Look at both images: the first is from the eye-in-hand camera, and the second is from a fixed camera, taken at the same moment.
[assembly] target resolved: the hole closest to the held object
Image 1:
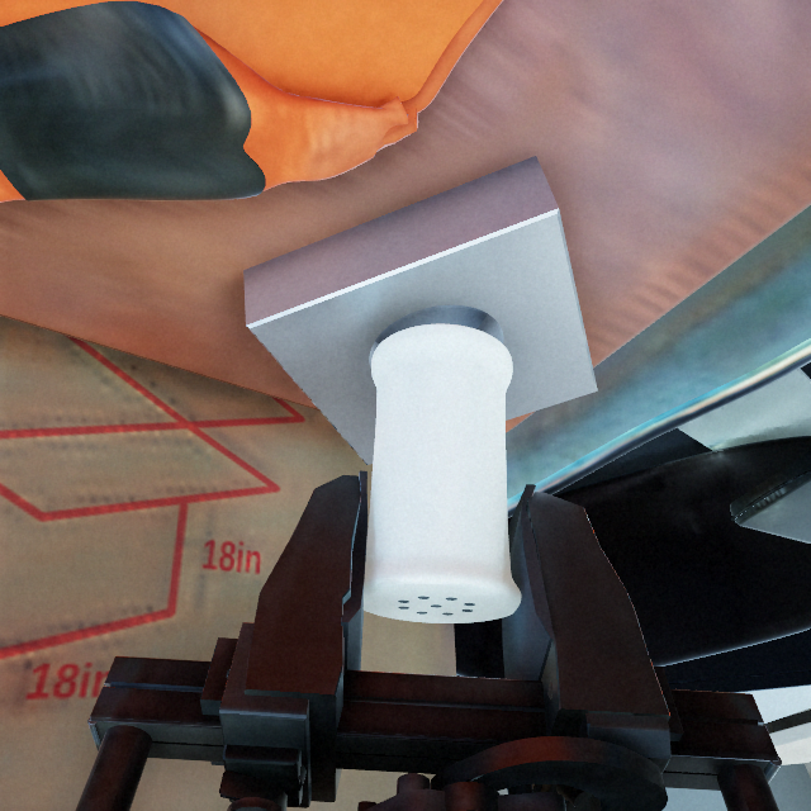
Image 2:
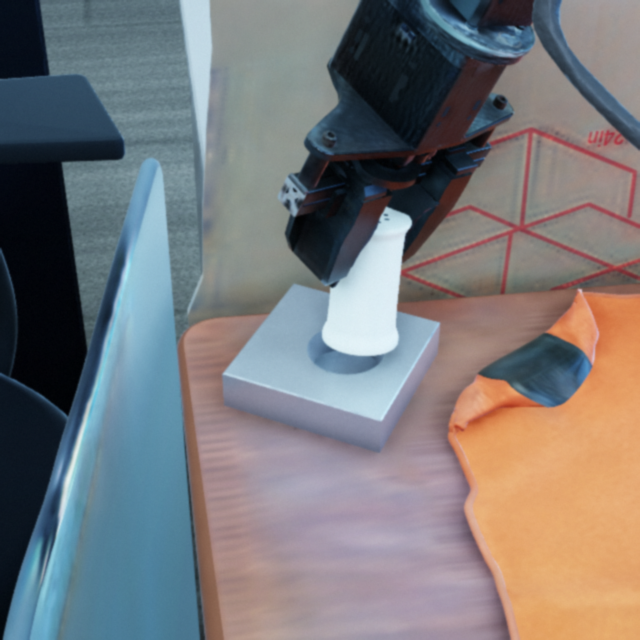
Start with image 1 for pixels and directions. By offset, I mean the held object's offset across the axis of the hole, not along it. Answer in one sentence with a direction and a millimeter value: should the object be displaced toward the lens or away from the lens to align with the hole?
It should be displaced 6.2 mm away from the lens.

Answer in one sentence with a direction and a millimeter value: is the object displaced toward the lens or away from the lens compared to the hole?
It is displaced 6.2 mm toward the lens.

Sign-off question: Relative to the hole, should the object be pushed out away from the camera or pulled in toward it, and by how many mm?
Out away from the camera, 6.2 mm

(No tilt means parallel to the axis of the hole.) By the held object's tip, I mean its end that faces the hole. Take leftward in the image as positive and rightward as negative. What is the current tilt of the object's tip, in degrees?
-13°

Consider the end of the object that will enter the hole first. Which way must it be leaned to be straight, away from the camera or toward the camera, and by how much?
Away from the camera, 4°

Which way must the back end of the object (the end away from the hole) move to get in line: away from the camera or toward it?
Toward it

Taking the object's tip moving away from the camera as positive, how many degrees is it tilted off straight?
-4°
